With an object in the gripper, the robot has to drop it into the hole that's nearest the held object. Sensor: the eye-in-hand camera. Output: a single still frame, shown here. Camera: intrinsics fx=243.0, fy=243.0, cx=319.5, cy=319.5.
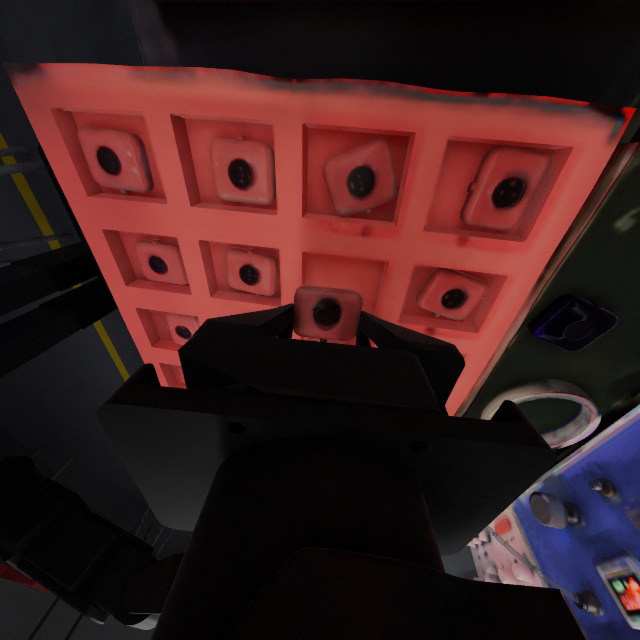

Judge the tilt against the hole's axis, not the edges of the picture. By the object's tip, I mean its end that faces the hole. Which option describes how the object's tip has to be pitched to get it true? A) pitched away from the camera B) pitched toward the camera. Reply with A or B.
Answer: B

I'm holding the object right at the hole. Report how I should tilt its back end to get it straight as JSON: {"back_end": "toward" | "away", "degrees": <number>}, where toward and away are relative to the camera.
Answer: {"back_end": "away", "degrees": 4}

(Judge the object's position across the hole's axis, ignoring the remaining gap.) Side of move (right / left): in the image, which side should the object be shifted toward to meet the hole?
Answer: Right

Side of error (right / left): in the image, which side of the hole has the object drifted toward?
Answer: Left

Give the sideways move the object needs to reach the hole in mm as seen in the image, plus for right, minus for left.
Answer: +7 mm

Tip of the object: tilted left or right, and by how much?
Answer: Left by 5°
